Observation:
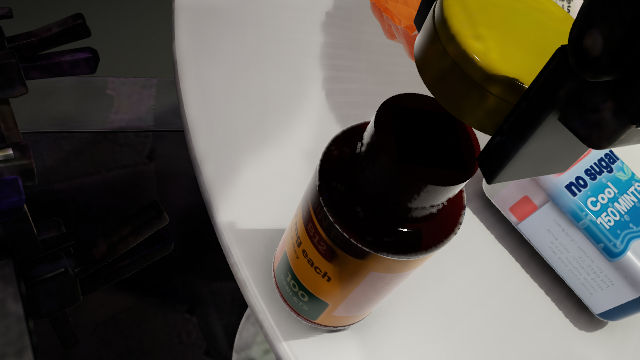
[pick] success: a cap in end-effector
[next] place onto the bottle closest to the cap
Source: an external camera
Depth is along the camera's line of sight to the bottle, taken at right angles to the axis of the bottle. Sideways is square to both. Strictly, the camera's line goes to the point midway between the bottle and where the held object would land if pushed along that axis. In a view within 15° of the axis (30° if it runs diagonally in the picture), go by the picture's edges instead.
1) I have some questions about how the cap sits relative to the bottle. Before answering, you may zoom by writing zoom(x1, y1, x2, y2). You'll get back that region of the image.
zoom(310, 0, 610, 300)
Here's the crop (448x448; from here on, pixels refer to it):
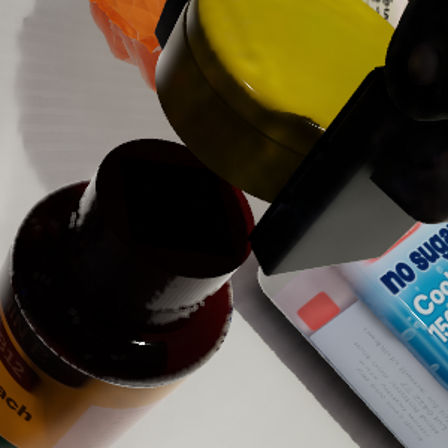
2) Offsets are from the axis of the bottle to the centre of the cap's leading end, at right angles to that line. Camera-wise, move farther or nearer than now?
Nearer
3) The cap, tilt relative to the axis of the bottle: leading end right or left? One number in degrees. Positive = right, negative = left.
-0.8
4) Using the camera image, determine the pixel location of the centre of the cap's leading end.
(266, 113)
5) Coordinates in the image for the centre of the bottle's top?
(176, 204)
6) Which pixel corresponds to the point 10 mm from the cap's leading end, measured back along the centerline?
(302, 67)
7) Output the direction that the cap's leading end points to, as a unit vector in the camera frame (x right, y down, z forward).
[-0.29, 0.53, 0.80]
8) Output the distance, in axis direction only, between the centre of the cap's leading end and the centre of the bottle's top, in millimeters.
24.7 mm
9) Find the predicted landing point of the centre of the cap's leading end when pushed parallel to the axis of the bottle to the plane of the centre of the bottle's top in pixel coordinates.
(196, 203)
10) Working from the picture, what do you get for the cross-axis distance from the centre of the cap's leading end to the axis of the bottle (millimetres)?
4.4 mm
